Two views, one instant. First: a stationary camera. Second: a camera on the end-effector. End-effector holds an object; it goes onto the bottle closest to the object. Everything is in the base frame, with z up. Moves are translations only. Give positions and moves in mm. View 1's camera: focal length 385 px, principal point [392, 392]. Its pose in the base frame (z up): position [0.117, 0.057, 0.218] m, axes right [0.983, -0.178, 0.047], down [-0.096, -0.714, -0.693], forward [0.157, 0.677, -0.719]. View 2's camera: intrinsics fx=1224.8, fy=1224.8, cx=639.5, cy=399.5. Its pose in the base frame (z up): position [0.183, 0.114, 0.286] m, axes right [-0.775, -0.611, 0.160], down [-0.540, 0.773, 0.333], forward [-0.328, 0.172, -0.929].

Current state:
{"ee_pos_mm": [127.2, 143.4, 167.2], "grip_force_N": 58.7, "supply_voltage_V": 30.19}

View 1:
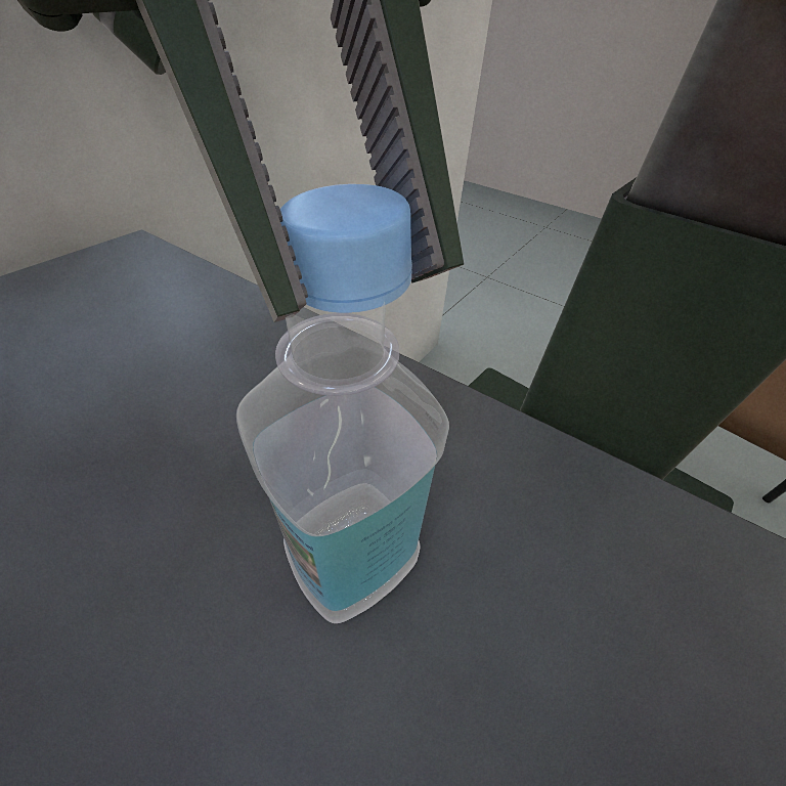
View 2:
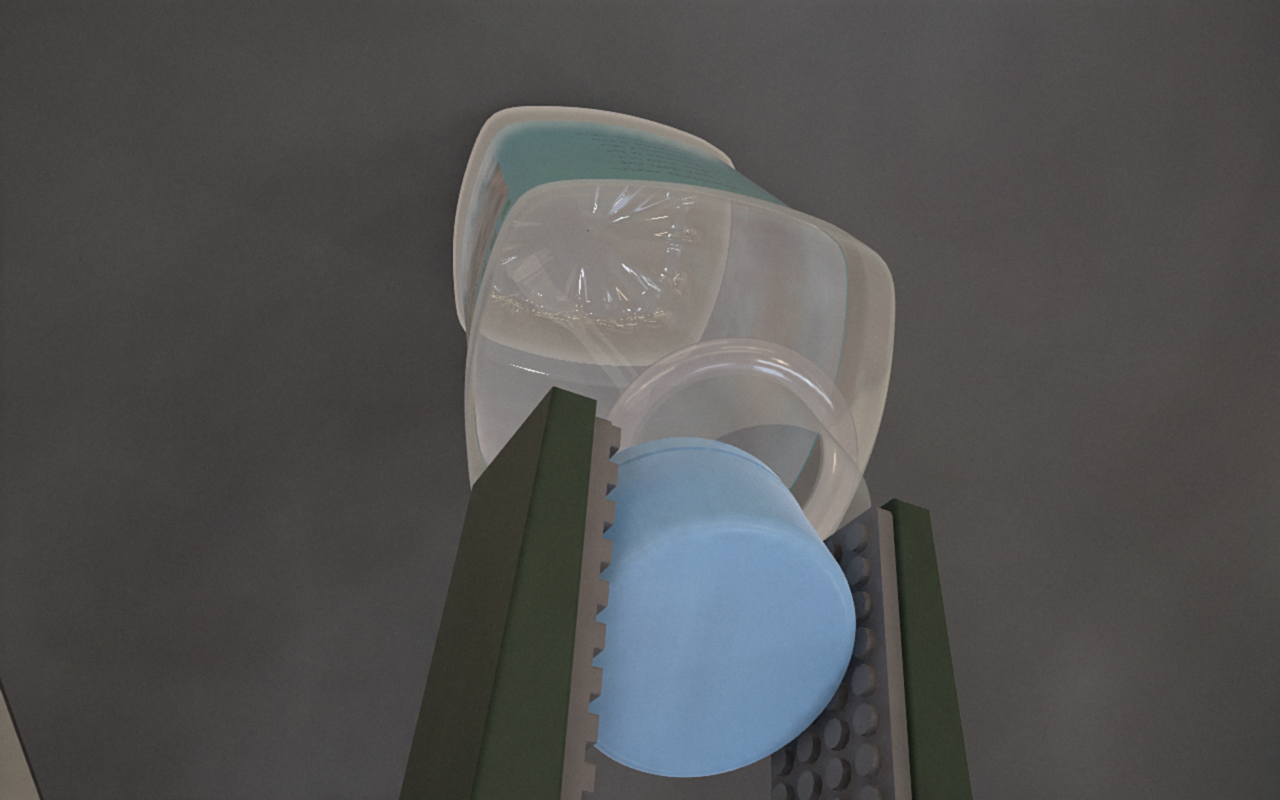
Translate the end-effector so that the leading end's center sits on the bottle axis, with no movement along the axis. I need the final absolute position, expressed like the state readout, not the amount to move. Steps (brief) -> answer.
Now at [127.2, 143.4, 167.2]
Move by [-5.3, -9.9, 0.0]
x: 127.2 - 5.3 = 121.9
y: 143.4 - 9.9 = 133.5
z: 167.2 + 0.0 = 167.2
Final answer: [121.9, 133.5, 167.2]
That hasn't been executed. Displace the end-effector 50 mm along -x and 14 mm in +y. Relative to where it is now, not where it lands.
[-50.0, 14.0, 0.0]
